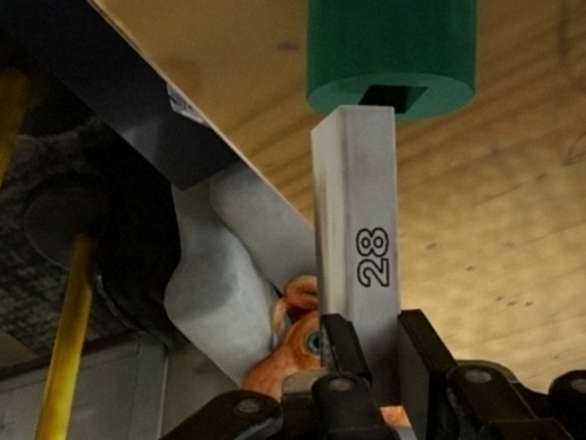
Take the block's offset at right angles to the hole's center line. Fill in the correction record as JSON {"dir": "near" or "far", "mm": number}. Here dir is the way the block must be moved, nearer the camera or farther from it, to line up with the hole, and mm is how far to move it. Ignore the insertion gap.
{"dir": "far", "mm": 13.5}
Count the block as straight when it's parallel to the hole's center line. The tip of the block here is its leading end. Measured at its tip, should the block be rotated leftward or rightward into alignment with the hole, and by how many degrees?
Rightward, 3°
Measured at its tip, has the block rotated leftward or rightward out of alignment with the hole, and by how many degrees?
Leftward, 3°
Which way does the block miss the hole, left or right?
left
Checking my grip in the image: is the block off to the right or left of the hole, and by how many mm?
Left, 10.3 mm
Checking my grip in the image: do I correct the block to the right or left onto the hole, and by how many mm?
Right, 10.3 mm
